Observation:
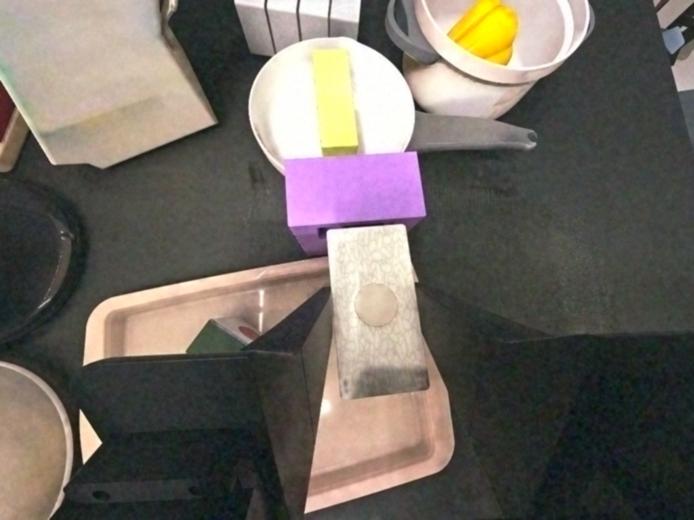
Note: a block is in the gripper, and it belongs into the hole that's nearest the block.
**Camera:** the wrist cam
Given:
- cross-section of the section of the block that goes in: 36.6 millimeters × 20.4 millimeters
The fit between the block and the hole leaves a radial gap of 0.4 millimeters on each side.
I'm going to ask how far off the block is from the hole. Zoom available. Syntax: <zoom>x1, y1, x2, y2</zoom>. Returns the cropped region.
<zoom>230, 170, 470, 410</zoom>
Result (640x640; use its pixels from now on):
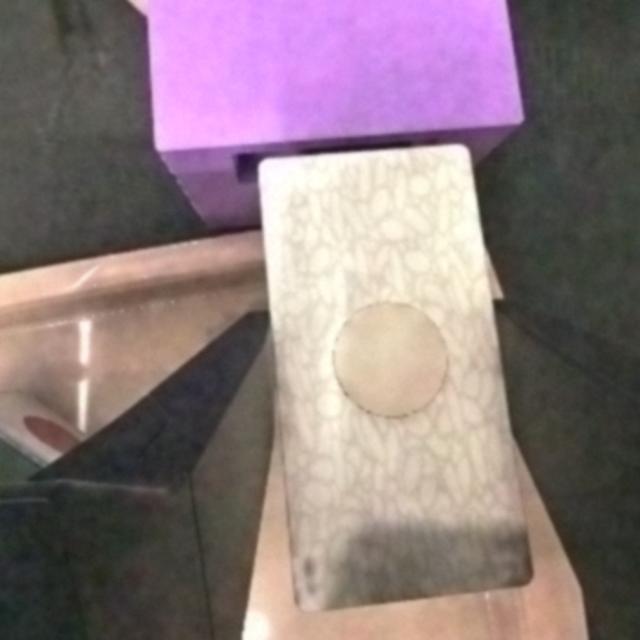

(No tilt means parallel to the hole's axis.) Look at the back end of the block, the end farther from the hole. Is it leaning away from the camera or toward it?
Toward it

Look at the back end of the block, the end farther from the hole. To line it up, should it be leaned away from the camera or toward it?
Away

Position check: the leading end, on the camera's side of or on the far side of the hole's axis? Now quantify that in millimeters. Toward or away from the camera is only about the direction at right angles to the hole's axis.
5.2 mm to the camera's side

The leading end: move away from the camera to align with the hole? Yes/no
Yes

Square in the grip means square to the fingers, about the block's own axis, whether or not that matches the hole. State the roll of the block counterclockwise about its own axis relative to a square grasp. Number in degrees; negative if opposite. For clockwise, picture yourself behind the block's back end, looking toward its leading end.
-4

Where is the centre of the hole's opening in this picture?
(331,162)

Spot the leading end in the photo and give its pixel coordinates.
(357,168)

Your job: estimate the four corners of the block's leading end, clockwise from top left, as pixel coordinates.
(257,156), (469,142), (439,179), (260,192)

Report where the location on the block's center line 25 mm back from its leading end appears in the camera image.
(372,302)

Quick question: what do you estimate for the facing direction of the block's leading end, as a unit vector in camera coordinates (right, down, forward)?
[-0.09, -0.97, 0.21]

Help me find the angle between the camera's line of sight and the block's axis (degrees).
72

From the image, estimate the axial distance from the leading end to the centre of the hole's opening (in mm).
3.2

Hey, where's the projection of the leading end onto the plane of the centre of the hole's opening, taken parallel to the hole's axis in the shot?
(355,152)

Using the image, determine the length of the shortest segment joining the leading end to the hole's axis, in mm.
7.1
